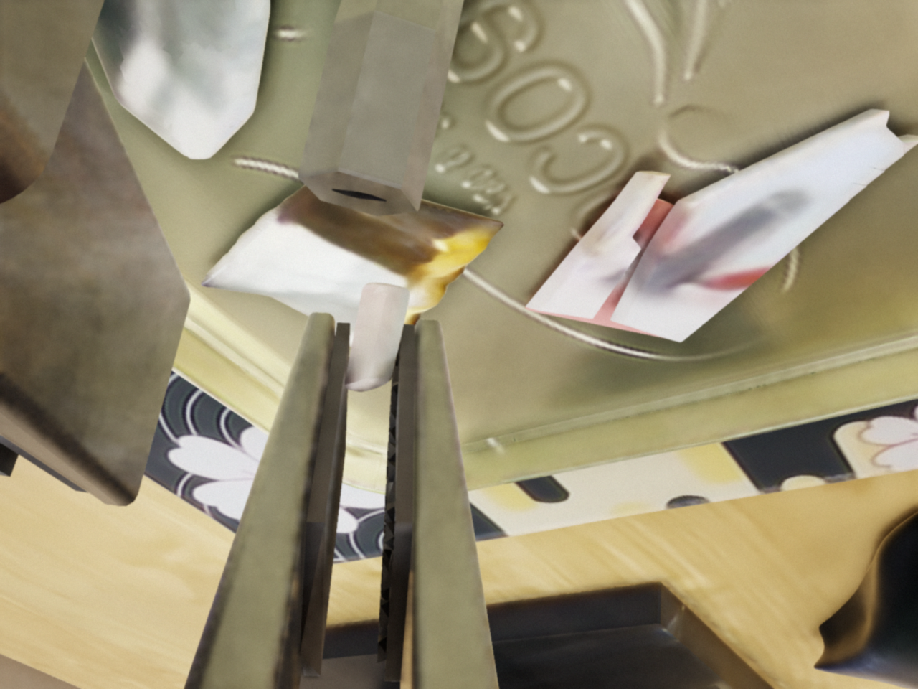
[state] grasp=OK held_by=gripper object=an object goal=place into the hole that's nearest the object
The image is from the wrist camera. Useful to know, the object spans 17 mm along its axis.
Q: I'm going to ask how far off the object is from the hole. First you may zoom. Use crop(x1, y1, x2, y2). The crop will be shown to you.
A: crop(210, 120, 570, 480)
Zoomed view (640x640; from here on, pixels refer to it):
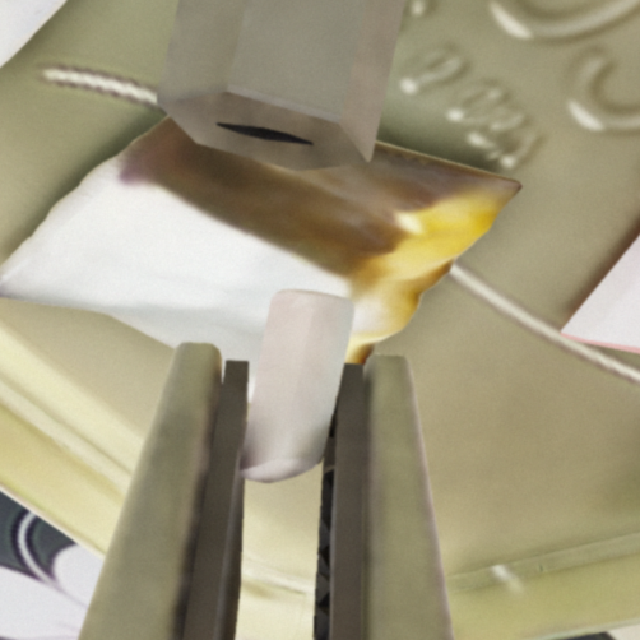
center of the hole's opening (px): [264, 133]
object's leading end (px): [316, 291]
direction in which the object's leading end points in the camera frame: [0.18, -0.95, 0.25]
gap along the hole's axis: 11.5 mm
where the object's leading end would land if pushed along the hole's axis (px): [343, 162]

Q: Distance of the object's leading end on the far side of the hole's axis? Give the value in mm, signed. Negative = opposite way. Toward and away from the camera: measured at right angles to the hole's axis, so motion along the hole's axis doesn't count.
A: 2.9

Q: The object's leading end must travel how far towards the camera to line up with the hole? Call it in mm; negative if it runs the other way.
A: 2.9
